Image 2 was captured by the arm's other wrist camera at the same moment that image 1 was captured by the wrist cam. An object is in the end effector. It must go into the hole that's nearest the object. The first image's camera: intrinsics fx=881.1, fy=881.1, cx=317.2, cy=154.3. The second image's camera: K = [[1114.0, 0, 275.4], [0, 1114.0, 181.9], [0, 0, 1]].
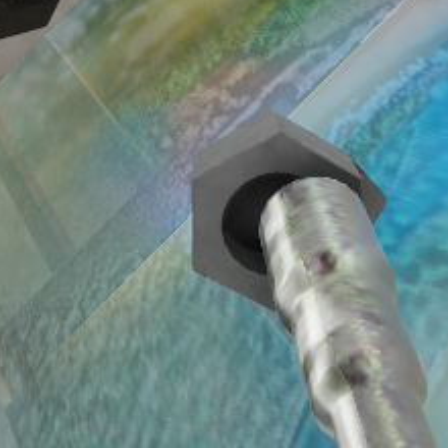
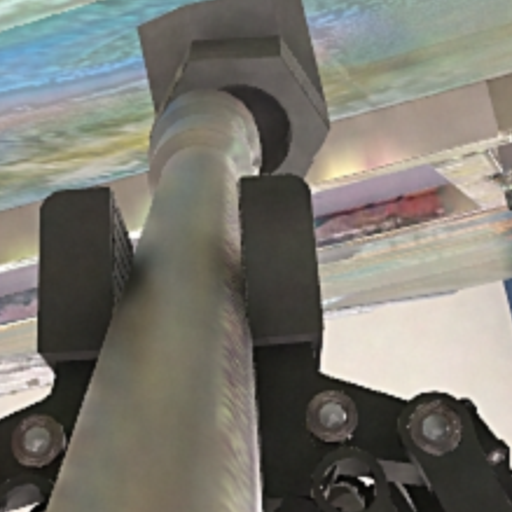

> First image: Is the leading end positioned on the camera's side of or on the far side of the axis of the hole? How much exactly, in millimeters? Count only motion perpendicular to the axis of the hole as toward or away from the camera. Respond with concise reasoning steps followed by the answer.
The first image: leading end at (312, 223), hole at (277, 225)
The second image: leading end at (207, 138), hole at (239, 135)
Let g be the gap along the axis, d the offset away from the first image's camera, and s the offset to the right in the first image
s ≈ 7.6 mm
In the first image it looks 1.5 mm out along the axis: 0.37 g + 0.93 d - 0.05 s = 1.5
In the second image it looks 1.3 mm out along the axis: 0.32 g - 0.95 d - 0.08 s = 1.3
Solving: g = 5.5 mm, d = -0.2 mm
Answer: camera's side, 0.2 mm
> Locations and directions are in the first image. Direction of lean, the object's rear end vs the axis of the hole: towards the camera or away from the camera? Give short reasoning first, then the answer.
If it were straight, the object would be seen about 23° from end-on
It's seen about 33° from end-on
Its rear end leans 33 - 23 = 10° away from the camera, so its leading end points towards the camera
Answer: away
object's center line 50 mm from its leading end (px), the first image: (361, 372)
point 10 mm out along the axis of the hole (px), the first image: (281, 241)
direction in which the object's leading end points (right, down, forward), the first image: [-0.17, -0.45, 0.88]
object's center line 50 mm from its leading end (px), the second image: (202, 177)
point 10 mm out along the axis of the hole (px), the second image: (238, 148)
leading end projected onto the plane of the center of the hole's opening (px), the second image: (208, 131)
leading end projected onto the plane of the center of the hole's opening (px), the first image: (308, 214)
